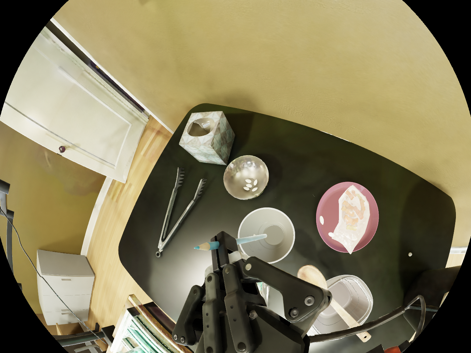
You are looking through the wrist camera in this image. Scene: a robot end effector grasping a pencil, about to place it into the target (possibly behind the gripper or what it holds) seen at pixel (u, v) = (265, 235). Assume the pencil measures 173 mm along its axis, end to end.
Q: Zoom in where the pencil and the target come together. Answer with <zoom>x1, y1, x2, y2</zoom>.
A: <zoom>230, 190, 330, 290</zoom>
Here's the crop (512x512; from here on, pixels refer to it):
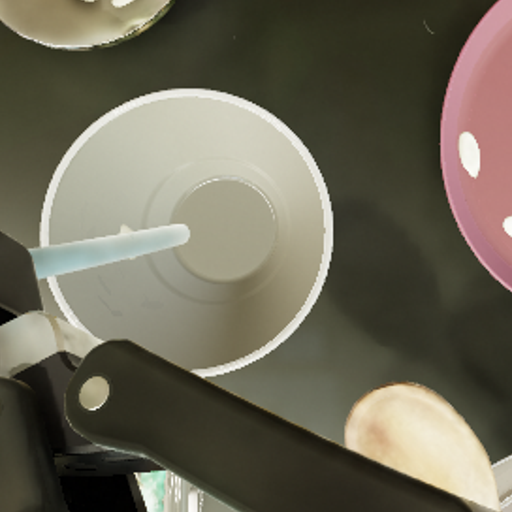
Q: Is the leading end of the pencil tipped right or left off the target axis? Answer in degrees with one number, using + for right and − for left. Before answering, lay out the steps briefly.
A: Leading end at (180, 233)
50 mm back along its center line: (125, 246)
If it were straight, that would be at (156, 236)
The difference has a component of 30.8 px left
At about 3.7 px/mm, that's 30.8 / 3.7 = 8.3 mm
Its rear end leans asin(8.3 / 50) = 10° that way, so its leading end points right
Answer: 10
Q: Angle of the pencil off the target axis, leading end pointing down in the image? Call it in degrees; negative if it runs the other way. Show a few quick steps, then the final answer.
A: Leading end at (180, 233)
50 mm back along its center line: (125, 246)
If it were straight, that would be at (156, 236)
The difference has a component of 8.9 px down in the image
At about 3.68 px/mm, that's 8.9 / 3.68 = 2.4 mm
Its rear end leans asin(2.4 / 50) = 3° that way, so its leading end points up in the image
Answer: -3
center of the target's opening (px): (183, 233)
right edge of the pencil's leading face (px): (190, 233)
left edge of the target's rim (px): (45, 236)
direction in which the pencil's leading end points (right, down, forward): [0.46, 0.26, 0.85]
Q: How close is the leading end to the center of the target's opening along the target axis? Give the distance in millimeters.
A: Hard to tell when looking along the axis: probably 0 to 28 mm. A look from the side would help.
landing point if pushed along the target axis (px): (182, 233)
